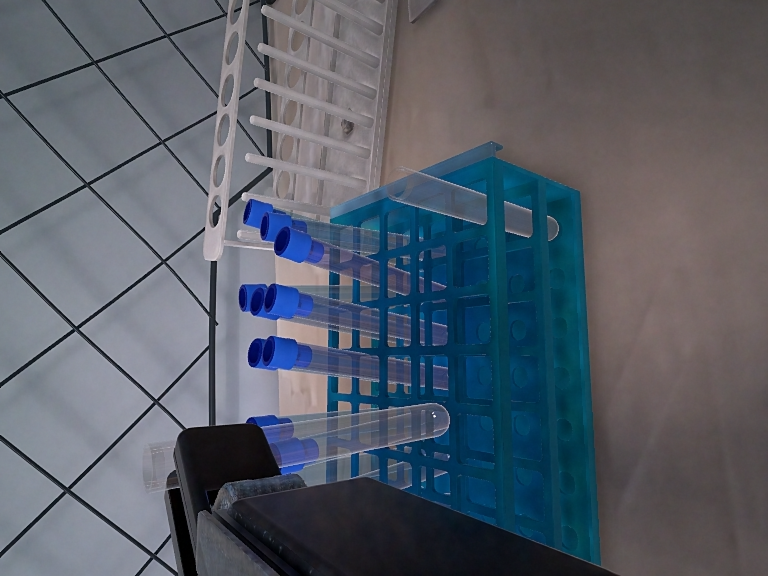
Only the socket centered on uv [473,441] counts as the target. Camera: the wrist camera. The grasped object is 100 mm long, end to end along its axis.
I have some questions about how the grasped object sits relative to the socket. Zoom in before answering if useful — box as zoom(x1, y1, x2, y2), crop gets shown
zoom(310, 300, 530, 520)
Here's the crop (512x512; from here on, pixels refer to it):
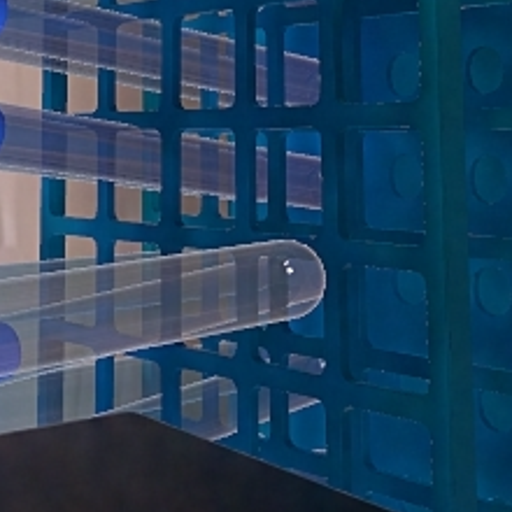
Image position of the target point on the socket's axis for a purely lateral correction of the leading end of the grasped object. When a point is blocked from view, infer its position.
(325, 336)
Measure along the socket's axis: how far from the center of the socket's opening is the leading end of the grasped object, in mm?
12.9 mm
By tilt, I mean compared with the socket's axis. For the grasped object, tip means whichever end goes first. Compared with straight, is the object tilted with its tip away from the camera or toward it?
It's tilted with its tip toward the camera.
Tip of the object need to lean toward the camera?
No
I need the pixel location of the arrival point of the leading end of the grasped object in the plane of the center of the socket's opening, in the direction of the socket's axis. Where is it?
(369, 268)
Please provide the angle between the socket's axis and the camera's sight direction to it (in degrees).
42
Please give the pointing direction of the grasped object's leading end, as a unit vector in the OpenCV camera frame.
[0.80, 0.03, 0.60]
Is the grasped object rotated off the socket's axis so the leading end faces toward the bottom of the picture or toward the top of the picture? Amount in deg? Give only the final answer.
2 deg up
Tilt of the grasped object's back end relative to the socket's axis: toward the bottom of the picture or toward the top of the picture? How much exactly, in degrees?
2 deg down
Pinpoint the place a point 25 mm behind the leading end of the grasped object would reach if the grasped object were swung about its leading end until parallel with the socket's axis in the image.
(192, 287)
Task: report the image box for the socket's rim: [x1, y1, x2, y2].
[337, 263, 429, 399]
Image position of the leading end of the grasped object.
(314, 274)
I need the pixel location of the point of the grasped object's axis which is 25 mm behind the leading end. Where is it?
(187, 295)
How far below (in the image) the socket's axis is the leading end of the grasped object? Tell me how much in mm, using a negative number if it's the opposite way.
-9.4
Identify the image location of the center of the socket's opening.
(381, 328)
